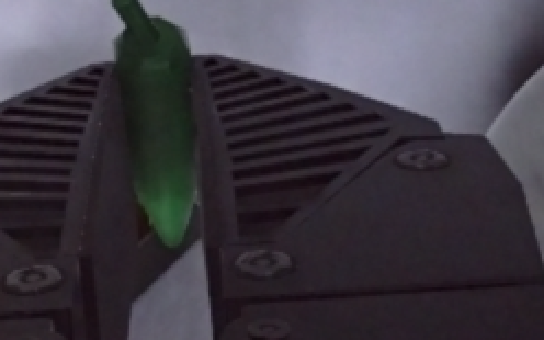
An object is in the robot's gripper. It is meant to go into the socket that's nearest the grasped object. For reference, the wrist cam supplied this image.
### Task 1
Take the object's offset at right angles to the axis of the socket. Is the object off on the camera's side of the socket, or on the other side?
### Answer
the camera's side

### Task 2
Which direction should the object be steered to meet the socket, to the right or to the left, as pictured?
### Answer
It should be steered to the left.

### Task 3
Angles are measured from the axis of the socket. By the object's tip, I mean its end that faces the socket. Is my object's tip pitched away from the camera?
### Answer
Yes.

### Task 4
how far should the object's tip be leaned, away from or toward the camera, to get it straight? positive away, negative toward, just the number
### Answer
-14°

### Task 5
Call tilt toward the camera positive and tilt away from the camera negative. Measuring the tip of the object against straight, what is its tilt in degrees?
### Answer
-14°

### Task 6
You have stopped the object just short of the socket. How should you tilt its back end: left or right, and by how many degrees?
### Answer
Right, 2°

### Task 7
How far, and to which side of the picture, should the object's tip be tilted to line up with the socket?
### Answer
2° to the left

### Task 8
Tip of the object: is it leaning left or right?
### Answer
Right.
